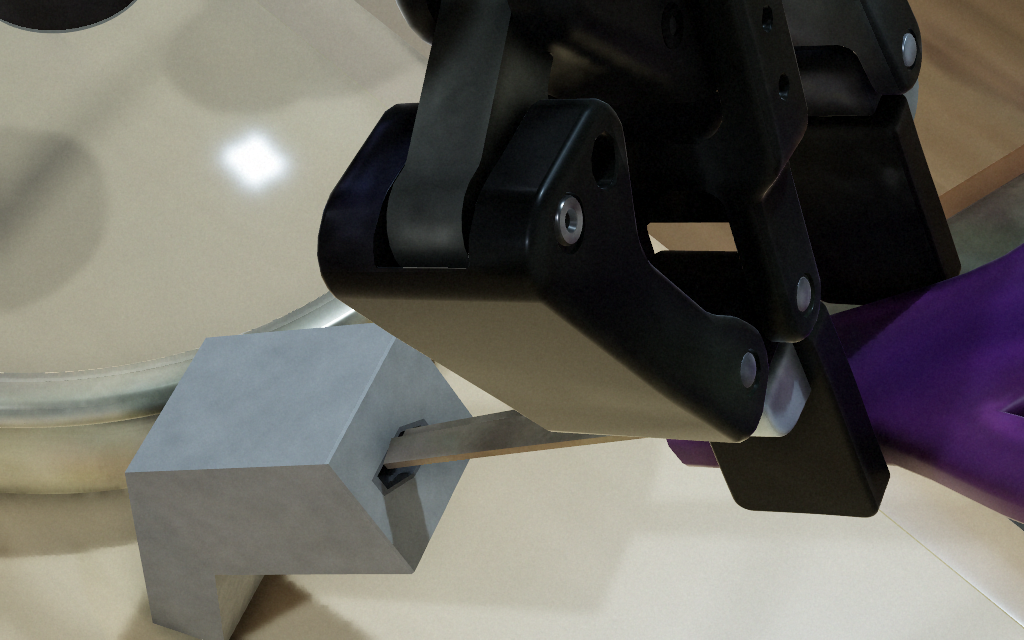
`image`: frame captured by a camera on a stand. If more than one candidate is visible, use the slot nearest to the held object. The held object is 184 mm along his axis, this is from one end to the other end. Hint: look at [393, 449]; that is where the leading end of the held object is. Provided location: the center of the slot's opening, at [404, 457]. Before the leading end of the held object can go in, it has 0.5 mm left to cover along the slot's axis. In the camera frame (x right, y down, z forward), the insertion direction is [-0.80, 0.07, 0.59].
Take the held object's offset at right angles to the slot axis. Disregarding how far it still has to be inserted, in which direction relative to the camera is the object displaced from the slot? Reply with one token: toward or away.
toward
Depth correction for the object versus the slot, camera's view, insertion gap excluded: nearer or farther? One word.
farther
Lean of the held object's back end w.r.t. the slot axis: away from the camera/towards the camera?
towards
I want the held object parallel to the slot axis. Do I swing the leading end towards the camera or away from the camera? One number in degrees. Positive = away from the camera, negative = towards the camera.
-3
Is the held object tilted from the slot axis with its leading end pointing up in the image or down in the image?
down
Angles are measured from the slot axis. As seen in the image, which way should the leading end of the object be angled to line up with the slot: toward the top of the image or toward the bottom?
top
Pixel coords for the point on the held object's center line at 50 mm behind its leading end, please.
[623, 413]
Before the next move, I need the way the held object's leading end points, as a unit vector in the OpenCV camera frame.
[-0.76, 0.15, 0.63]
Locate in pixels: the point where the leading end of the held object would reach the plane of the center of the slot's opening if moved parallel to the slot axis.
[390, 449]
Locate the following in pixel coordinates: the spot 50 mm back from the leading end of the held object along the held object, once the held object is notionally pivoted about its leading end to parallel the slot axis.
[635, 438]
